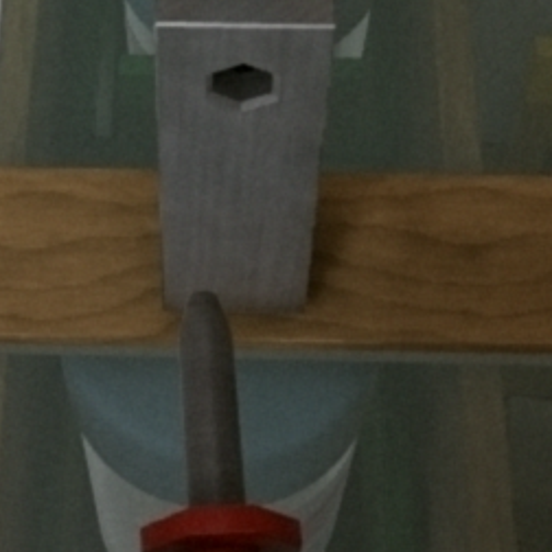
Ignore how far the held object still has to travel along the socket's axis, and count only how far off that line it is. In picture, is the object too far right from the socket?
No
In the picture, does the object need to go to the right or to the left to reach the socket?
It needs to go to the right.
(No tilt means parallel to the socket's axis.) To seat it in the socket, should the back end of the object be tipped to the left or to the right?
left
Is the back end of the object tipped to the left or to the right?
right
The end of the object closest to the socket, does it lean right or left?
It leans left.
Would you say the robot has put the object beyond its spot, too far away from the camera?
Yes
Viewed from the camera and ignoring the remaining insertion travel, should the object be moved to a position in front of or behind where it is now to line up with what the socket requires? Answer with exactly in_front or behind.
in_front
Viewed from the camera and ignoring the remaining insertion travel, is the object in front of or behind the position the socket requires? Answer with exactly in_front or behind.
behind
